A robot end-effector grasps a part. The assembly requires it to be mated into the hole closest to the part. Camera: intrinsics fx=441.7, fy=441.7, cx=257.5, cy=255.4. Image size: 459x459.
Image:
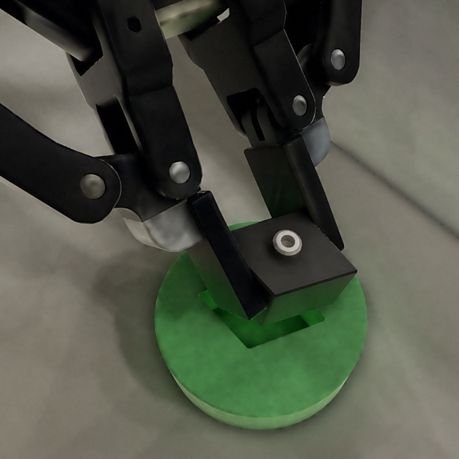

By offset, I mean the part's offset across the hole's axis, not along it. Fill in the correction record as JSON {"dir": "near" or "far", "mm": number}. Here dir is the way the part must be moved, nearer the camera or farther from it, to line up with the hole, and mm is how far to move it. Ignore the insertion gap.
{"dir": "near", "mm": 2.2}

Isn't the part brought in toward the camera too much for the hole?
No

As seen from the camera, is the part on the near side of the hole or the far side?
far

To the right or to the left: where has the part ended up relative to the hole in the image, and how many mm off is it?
To the right, 3.8 mm

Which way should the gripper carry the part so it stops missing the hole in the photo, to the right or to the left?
It should carry it to the left.

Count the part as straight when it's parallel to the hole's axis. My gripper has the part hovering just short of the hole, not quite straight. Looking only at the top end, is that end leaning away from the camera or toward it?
Toward the camera.

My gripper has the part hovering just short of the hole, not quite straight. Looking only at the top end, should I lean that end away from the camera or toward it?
Away from the camera.

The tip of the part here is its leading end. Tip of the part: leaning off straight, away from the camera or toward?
Away

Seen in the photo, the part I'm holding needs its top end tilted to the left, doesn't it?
Yes

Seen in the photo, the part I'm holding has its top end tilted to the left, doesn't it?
No

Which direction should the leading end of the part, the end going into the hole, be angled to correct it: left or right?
right
